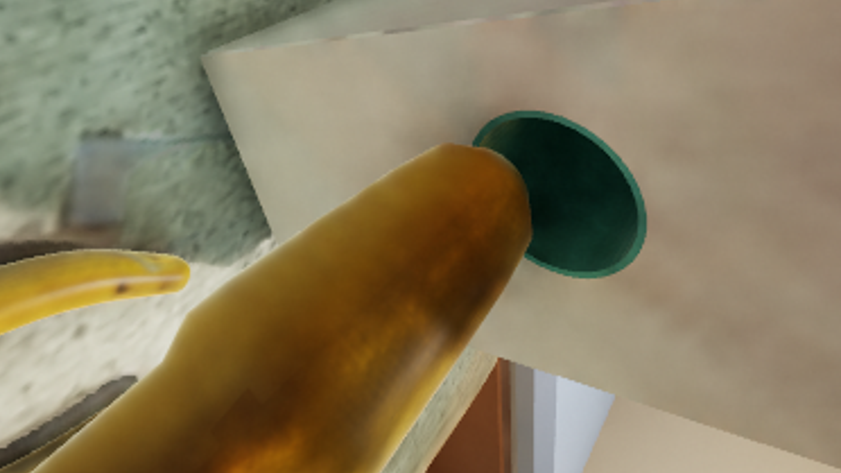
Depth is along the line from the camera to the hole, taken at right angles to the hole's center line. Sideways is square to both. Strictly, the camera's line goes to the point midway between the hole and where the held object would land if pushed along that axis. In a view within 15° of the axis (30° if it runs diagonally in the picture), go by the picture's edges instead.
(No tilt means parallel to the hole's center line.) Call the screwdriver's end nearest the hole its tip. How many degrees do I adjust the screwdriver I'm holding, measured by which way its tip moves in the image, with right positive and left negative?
-1.6°
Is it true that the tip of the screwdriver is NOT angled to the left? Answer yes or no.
yes
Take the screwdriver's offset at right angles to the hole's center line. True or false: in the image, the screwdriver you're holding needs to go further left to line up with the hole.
False
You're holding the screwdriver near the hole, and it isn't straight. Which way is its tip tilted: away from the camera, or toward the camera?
toward
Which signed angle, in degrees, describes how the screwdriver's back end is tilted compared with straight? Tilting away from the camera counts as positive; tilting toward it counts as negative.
+13.2°
